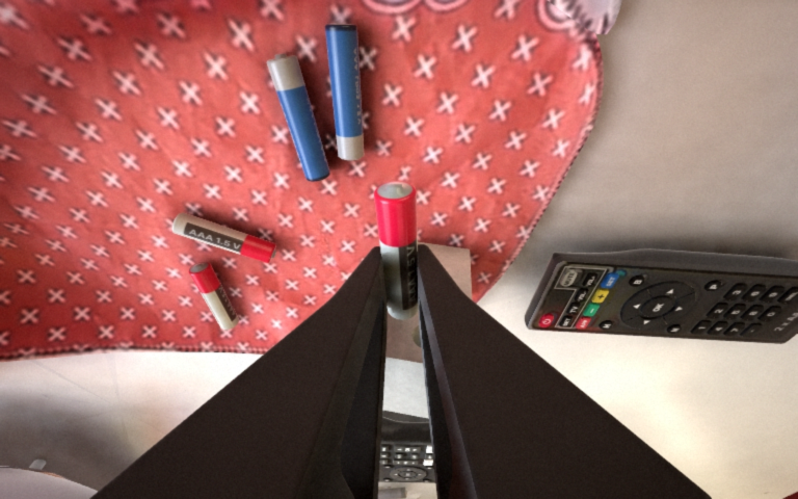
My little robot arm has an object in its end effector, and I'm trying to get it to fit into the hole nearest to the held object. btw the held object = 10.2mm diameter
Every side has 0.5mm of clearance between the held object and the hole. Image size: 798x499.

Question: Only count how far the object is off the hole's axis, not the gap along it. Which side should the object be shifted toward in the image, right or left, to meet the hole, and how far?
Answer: Right, 10 mm

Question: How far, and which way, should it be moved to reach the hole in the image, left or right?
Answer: 10 mm right

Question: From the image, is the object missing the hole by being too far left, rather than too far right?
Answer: Yes

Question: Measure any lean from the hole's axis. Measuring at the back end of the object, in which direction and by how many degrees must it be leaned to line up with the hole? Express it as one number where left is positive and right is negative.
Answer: -7°

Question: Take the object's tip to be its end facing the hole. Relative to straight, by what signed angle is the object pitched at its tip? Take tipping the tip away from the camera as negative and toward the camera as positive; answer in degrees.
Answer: -4°
